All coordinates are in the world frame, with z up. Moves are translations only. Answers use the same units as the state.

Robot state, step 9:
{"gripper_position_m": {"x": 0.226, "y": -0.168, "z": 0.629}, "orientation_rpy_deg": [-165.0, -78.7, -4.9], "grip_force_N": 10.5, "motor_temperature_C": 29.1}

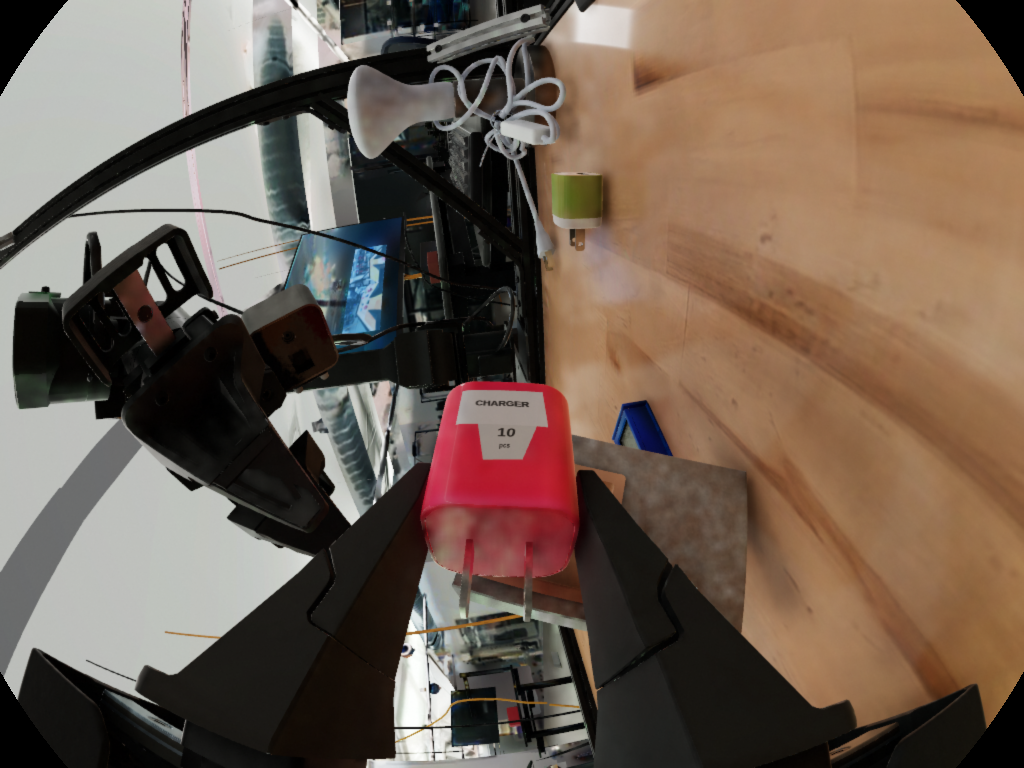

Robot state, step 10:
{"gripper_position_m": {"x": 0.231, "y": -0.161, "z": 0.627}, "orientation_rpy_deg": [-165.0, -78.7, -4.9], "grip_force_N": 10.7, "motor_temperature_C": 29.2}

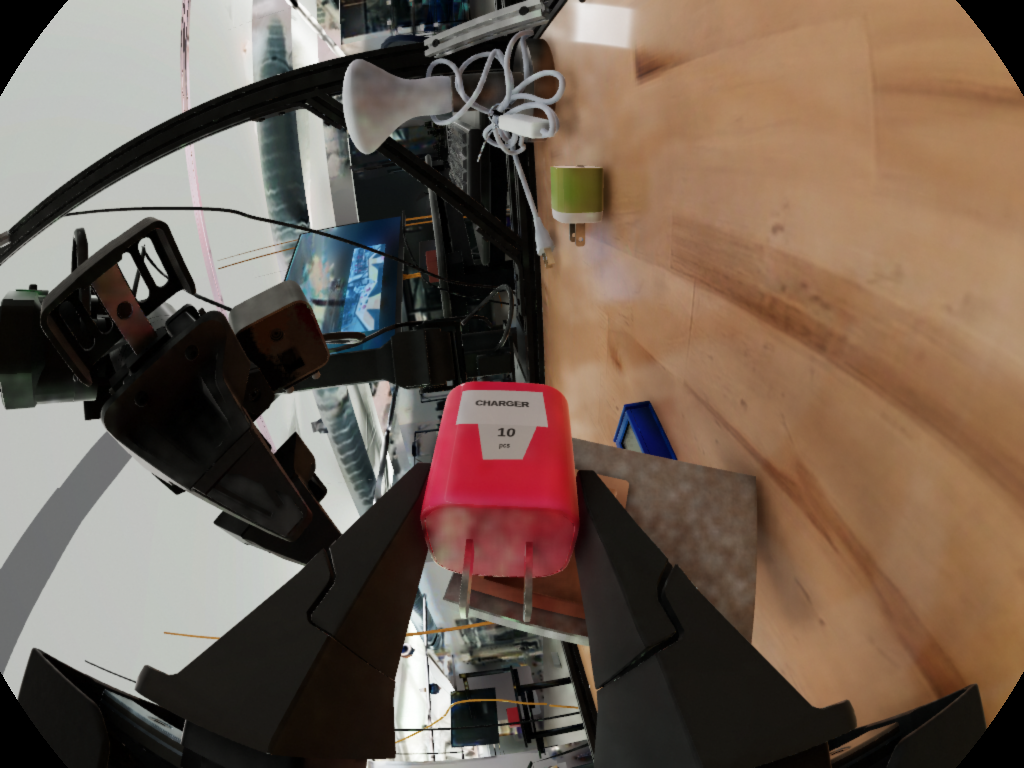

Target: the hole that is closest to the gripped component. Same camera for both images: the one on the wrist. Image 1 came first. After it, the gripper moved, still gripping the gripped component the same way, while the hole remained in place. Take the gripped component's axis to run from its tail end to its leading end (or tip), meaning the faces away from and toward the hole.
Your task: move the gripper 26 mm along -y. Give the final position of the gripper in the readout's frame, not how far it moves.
{"x": 0.231, "y": -0.187, "z": 0.627}
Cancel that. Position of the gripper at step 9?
{"x": 0.226, "y": -0.168, "z": 0.629}
